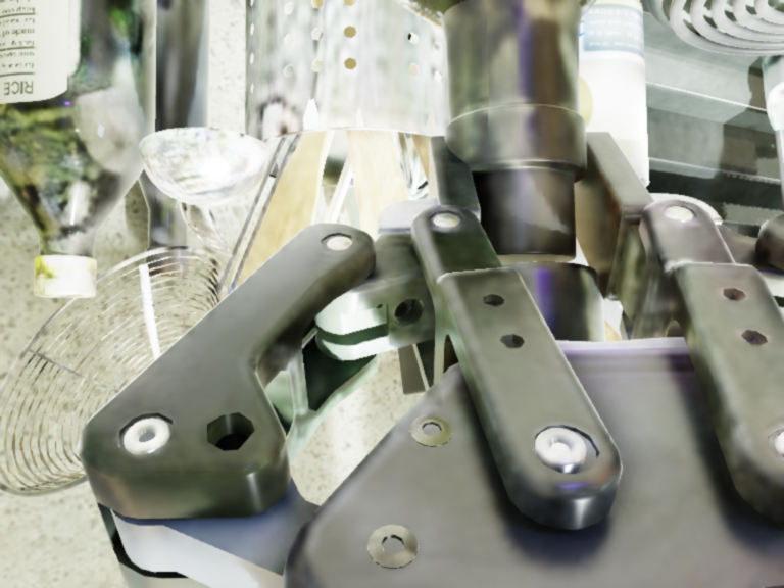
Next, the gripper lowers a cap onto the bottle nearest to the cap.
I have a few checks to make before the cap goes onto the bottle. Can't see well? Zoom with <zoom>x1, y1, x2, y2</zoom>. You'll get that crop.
<zoom>420, 130, 660, 370</zoom>
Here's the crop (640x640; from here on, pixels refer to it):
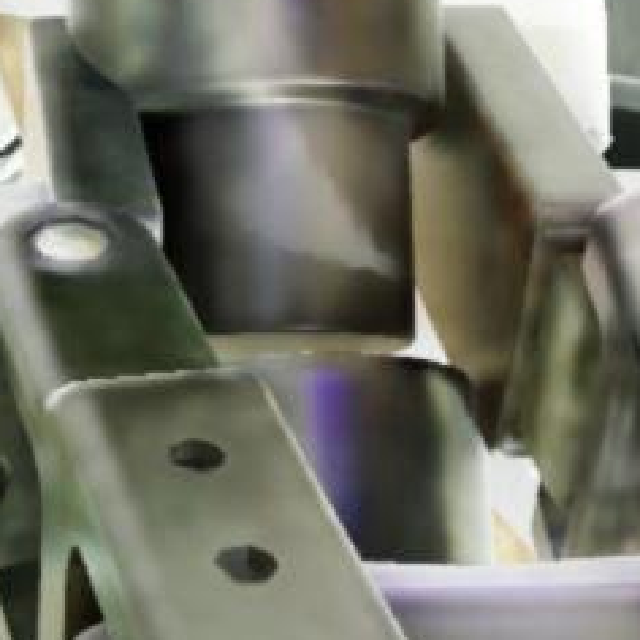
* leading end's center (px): (286, 394)
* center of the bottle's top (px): (260, 351)
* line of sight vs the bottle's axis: 83°
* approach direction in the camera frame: [-0.01, -1.00, 0.08]
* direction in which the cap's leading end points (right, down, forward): [-0.02, -0.98, 0.20]
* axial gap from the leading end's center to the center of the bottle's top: 3.5 mm
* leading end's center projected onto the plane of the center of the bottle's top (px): (285, 350)

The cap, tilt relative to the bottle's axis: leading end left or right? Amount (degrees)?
left, 2°

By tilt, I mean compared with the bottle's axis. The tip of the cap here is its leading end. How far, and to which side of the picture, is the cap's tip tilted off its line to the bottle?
2° to the left

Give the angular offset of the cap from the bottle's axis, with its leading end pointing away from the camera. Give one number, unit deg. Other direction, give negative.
7

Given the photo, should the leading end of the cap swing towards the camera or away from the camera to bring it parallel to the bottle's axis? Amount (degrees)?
towards, 7°
